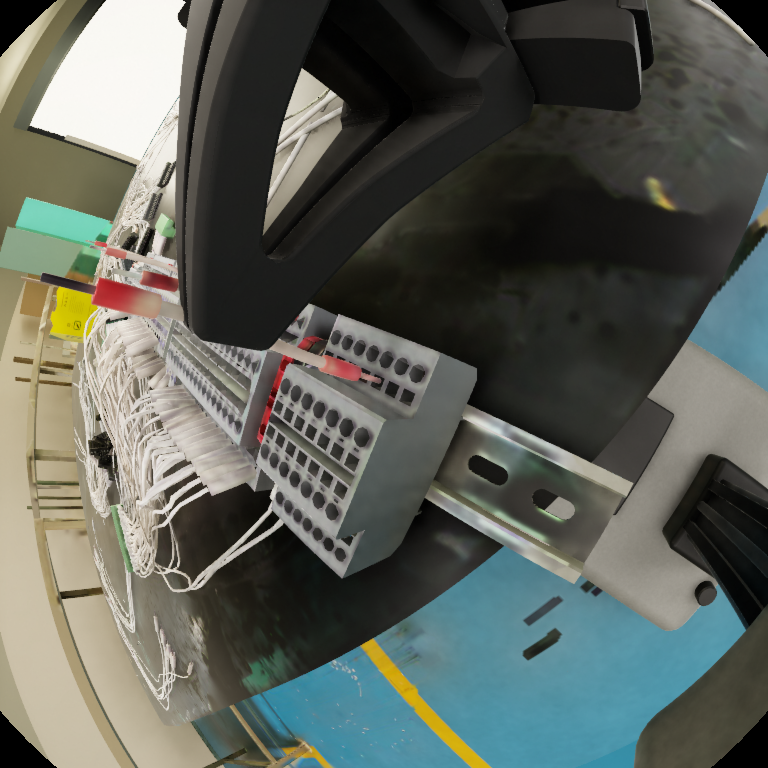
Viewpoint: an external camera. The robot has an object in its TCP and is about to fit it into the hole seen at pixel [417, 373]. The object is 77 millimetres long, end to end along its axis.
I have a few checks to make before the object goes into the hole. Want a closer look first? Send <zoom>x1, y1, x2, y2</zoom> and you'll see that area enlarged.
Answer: <zoom>280, 300, 470, 490</zoom>
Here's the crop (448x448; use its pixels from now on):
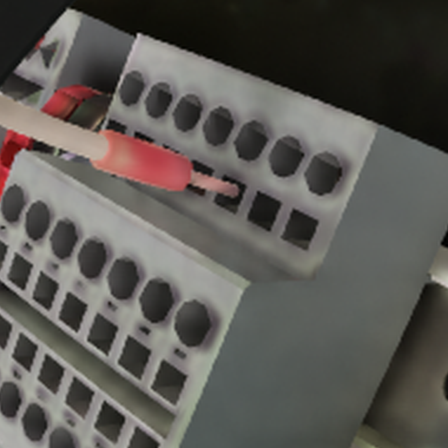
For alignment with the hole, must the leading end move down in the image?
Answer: no
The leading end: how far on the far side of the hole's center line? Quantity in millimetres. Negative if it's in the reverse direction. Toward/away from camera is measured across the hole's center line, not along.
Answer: +10
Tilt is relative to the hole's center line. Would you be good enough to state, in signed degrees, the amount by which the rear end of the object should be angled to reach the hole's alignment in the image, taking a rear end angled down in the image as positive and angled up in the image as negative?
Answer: +4°
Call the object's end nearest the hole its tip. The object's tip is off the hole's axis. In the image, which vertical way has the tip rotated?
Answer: Down
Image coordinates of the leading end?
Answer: [234, 191]
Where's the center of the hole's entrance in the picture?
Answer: [323, 173]
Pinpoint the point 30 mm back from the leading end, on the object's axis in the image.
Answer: [31, 128]
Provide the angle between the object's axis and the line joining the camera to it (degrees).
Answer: 35°
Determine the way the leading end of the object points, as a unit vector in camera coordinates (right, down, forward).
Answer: [0.54, 0.16, 0.83]
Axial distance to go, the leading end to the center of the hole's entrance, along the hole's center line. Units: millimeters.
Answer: 2 mm
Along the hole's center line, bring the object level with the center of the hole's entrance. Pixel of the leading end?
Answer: [242, 192]
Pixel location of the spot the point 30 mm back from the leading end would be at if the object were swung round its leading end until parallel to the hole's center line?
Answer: [24, 154]
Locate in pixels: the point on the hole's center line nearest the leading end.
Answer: [316, 171]
